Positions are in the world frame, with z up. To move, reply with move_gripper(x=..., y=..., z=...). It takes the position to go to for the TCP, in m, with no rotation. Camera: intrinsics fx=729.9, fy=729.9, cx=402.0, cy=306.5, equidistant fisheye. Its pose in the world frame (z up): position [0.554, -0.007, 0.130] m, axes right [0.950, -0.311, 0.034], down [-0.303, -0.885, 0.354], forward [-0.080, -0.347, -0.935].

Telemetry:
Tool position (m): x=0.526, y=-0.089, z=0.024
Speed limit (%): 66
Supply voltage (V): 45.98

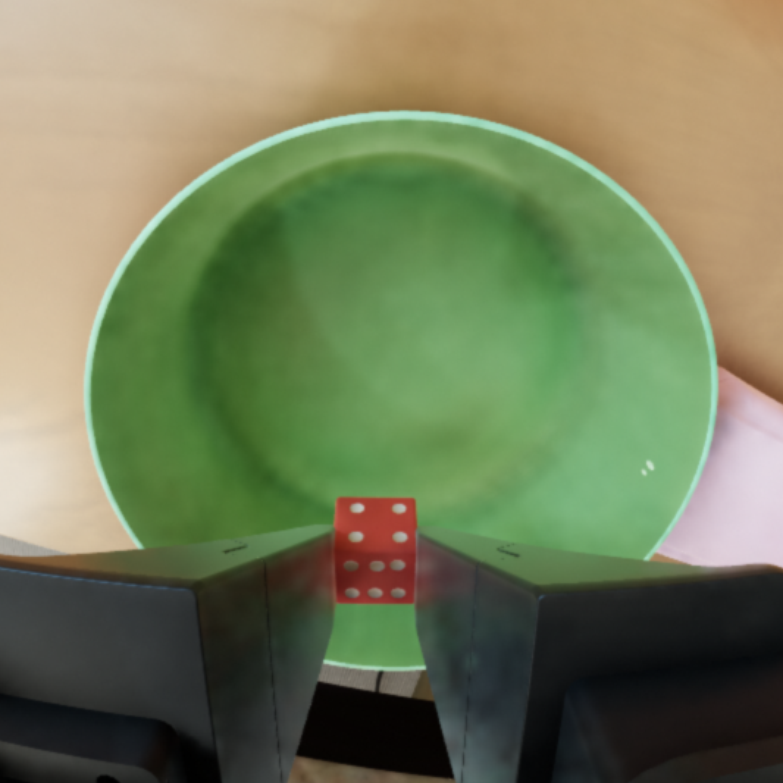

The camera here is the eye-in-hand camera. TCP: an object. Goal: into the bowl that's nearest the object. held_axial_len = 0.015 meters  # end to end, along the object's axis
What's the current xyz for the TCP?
x=0.526, y=-0.089, z=0.024
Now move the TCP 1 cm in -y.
move_gripper(x=0.526, y=-0.099, z=0.024)
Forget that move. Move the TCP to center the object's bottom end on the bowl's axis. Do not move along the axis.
move_gripper(x=0.536, y=-0.076, z=0.024)
